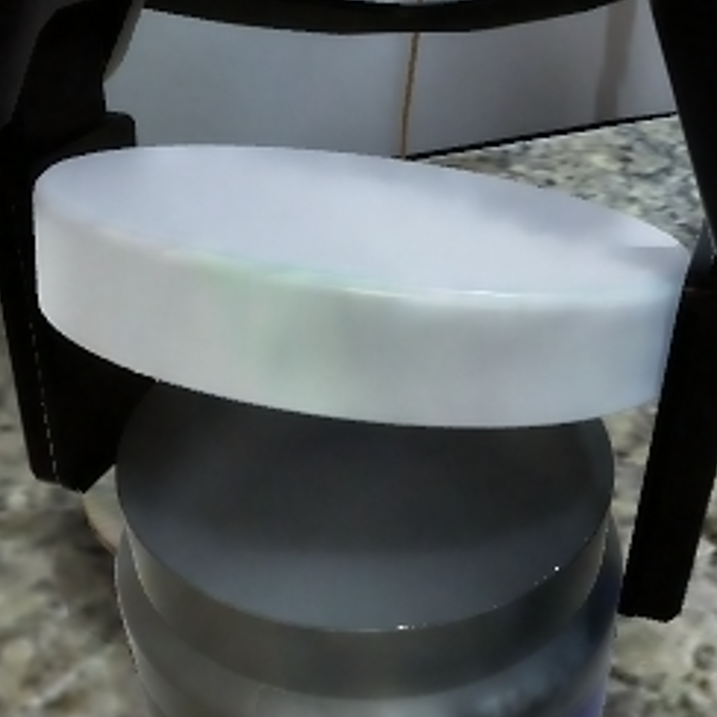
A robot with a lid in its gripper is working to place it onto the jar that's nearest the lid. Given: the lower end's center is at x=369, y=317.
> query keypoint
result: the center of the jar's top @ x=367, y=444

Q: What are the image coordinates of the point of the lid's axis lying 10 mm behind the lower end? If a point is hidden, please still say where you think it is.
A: x=378, y=217

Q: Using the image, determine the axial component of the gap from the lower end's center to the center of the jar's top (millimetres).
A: 17

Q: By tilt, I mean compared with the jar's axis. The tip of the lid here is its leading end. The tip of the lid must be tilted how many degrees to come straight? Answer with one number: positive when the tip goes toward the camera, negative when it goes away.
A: -18°

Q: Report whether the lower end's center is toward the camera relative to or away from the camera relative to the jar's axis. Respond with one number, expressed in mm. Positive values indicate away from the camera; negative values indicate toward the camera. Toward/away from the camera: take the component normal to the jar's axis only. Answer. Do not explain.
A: -1

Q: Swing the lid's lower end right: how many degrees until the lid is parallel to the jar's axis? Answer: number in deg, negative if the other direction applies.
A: 6

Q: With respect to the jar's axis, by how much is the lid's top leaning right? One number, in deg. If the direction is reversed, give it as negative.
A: 6
